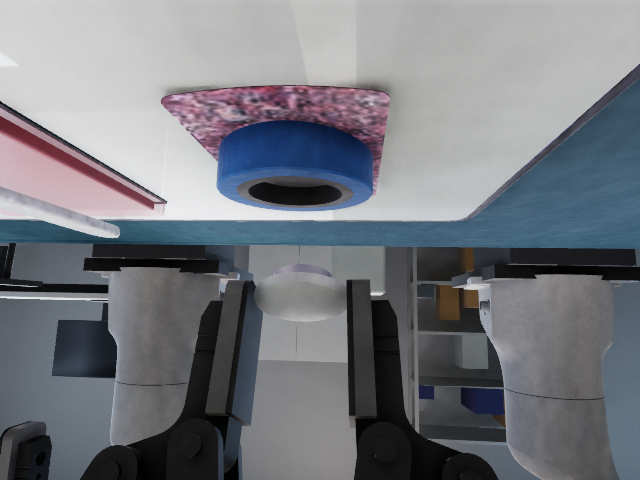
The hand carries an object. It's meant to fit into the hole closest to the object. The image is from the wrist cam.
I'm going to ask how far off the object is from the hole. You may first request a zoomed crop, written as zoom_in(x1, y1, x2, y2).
zoom_in(180, 120, 410, 350)
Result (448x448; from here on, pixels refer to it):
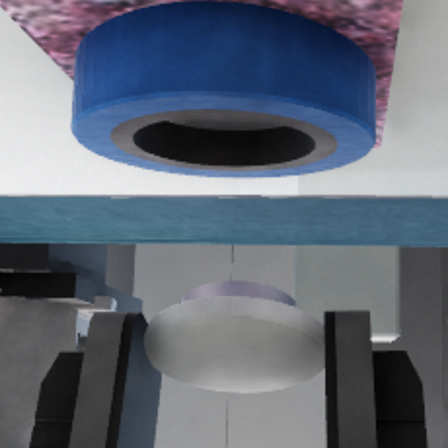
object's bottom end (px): (239, 310)
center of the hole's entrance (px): (224, 144)
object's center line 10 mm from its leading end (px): (236, 367)
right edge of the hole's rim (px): (315, 147)
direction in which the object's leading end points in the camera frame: [0.02, -0.84, 0.54]
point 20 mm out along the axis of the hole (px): (220, 263)
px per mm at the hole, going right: 6.0
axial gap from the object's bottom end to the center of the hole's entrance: 2.75 cm
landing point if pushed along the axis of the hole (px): (244, 144)

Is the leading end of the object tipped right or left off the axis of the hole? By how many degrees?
1.4° right

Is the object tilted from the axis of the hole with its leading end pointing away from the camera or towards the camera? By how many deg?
23.1° away

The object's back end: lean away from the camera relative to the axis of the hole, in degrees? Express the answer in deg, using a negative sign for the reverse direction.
-23.1

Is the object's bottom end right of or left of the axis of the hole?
right

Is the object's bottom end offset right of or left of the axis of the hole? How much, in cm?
0.32 cm right
